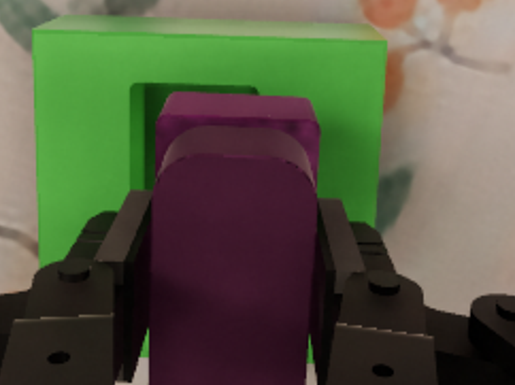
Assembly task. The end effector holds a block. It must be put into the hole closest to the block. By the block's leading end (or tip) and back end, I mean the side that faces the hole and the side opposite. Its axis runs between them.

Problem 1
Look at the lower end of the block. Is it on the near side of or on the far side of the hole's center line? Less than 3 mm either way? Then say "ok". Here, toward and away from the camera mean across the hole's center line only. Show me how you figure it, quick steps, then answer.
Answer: Leading end at (234, 230), hole at (192, 205)
Gap along the axis ≈ 24.2 mm
Pushed straight in, it lands at (238, 192)
Its miss has a component of 20.9 px to the near side
Scale that way ≈ 3.68 px/mm
Offset = 20.9 / 3.68 = 5.7 mm
Final answer: near side

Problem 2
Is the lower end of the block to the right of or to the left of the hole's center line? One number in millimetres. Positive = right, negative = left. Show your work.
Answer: Leading end at (234, 230), hole at (192, 205)
Gap along the axis ≈ 24.2 mm
Pushed straight in, it lands at (238, 192)
Its miss has a component of 42.6 px right
Scale that way ≈ 3.9 px/mm
Offset = 42.6 / 3.9 = 10.9 mm
Final answer: +10.9

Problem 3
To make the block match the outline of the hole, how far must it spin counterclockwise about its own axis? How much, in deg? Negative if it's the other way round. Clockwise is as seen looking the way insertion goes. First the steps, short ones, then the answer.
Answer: Across its leading end, its midline runs from (164, 227) to (304, 233)
Matched to the hole, that would run from (164, 228) to (304, 232)
So it's rolled about 1° clockwise
Final answer: +1

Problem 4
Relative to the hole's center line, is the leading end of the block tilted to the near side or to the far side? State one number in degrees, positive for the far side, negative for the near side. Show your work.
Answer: Leading end at (234, 230)
30 mm back along its center line: (230, 297)
If it were straight, that would be at (227, 296)
The difference has a component of 0.2 px to the far side
At about 5.0 px/mm, that's 0.2 / 5.0 = 0.0 mm
Its back end leans asin(0.0 / 30) = 0° that way
Final answer: 0
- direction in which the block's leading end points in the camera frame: [-0.01, -0.21, 0.98]
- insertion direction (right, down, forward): [0.01, -0.20, 0.98]
